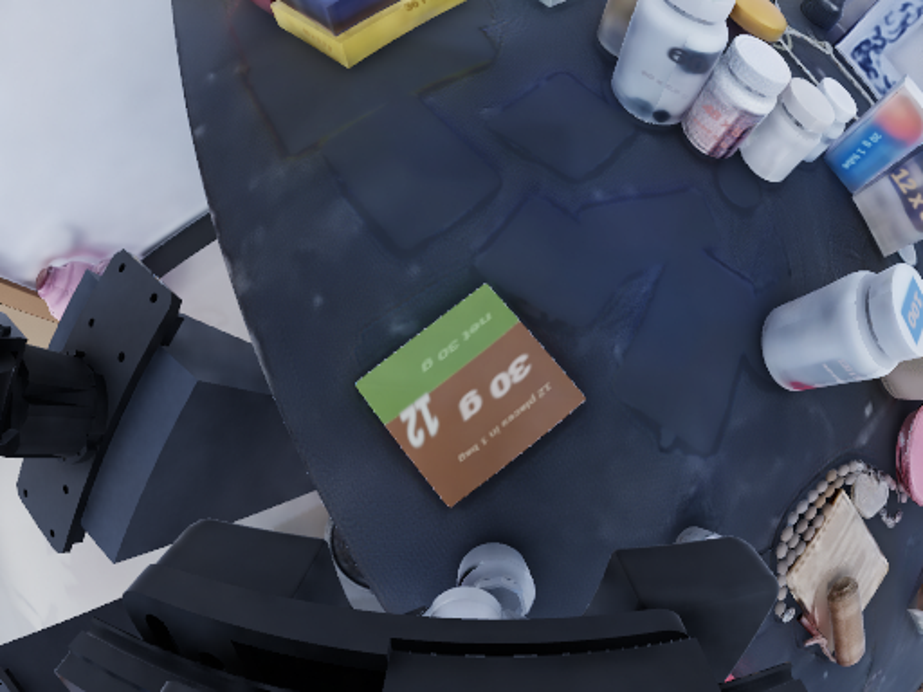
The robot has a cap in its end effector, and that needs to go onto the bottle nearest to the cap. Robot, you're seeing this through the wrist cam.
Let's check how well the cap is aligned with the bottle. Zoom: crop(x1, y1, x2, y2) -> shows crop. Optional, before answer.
crop(340, 462, 570, 692)
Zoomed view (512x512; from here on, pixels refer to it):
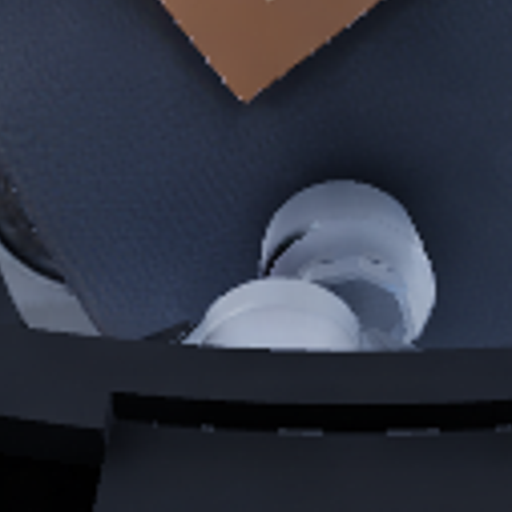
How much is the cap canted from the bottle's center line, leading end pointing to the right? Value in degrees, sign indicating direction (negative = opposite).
1.6
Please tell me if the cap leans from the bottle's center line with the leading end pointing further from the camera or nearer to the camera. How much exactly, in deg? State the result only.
4.2° nearer
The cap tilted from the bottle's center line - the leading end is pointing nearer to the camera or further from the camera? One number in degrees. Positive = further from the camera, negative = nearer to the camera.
-4.2
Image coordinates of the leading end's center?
[280, 344]
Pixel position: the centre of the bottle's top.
[351, 327]
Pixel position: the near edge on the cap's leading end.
[273, 274]
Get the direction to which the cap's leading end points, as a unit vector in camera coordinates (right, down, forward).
[0.03, 0.11, 0.99]
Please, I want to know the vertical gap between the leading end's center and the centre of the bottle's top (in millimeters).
2.6
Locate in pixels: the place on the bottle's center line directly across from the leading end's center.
[352, 333]
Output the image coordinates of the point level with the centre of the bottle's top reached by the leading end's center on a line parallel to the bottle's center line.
[280, 337]
